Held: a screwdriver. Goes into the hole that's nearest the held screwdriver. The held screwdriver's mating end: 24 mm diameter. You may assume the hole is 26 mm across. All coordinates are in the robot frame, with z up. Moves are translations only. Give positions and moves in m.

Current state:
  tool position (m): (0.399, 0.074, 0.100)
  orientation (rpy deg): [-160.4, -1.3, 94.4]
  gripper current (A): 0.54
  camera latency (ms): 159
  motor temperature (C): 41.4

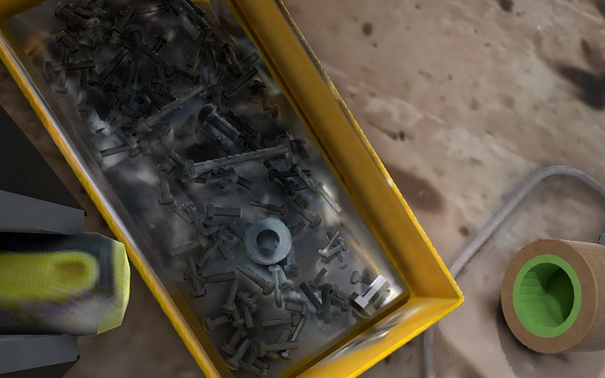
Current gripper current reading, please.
0.54 A

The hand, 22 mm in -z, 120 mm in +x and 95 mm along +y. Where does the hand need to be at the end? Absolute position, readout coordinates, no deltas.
(0.519, 0.169, 0.078)
